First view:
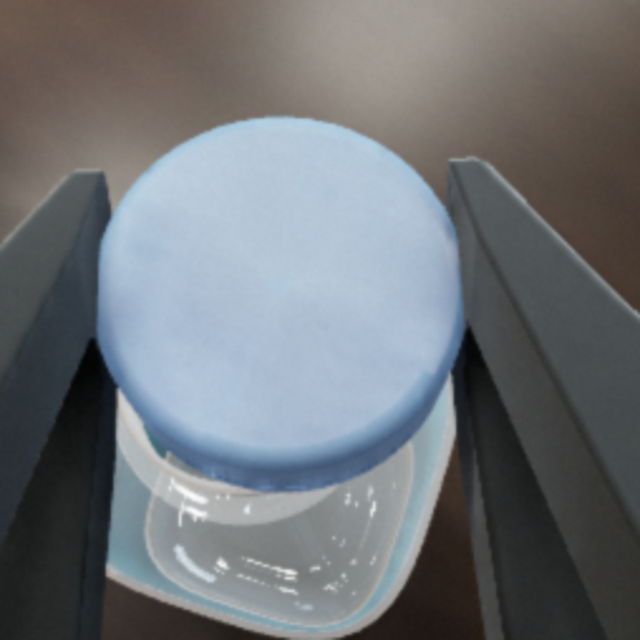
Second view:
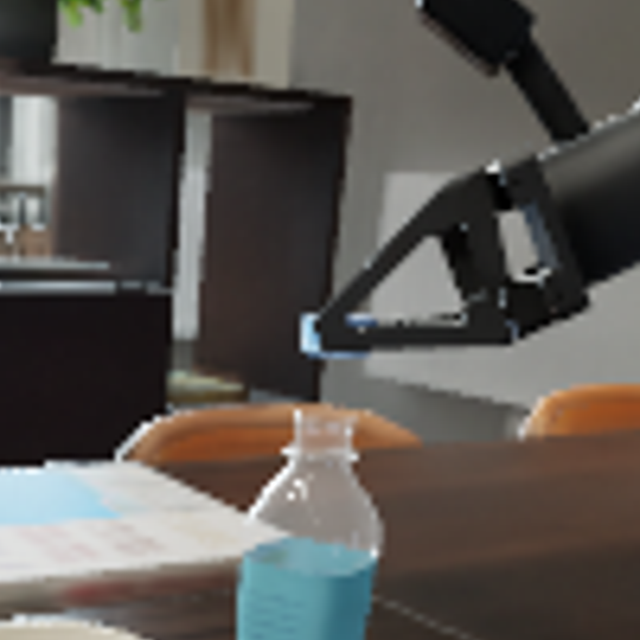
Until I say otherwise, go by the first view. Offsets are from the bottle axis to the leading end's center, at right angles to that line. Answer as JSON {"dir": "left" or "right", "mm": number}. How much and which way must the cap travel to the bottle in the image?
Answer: {"dir": "left", "mm": 6.6}

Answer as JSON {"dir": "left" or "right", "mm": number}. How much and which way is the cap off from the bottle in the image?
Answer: {"dir": "right", "mm": 6.6}

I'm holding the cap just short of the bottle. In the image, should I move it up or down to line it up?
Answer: up

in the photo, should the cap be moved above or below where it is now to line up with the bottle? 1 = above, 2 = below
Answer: 1
